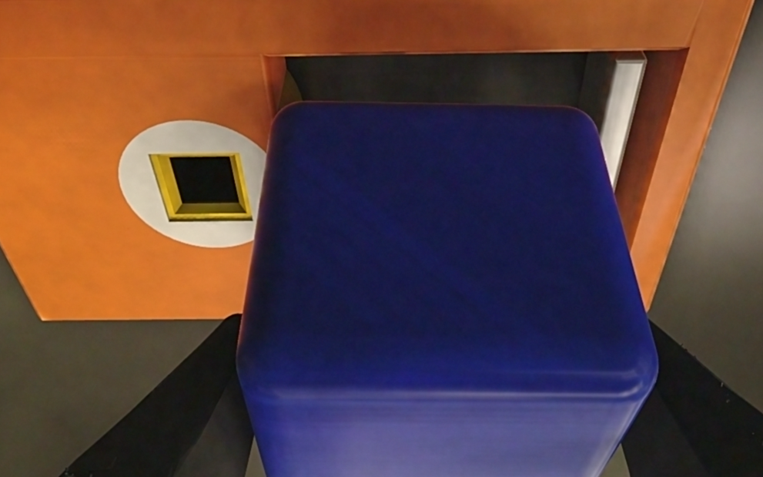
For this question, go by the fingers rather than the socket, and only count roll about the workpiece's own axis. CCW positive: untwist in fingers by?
+3°

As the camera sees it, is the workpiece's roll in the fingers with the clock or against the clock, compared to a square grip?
with the clock

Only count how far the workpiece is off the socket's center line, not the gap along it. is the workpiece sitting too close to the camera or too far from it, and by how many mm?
too close to the camera, 2.5 mm

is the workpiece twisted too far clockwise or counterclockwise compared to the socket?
clockwise

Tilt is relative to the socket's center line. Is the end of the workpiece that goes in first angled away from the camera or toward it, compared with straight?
toward

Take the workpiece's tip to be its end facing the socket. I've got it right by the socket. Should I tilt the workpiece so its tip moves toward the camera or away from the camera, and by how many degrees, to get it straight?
Tip away from the camera, 7°

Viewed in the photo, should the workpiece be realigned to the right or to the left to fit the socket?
Right

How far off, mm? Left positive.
5.8 mm
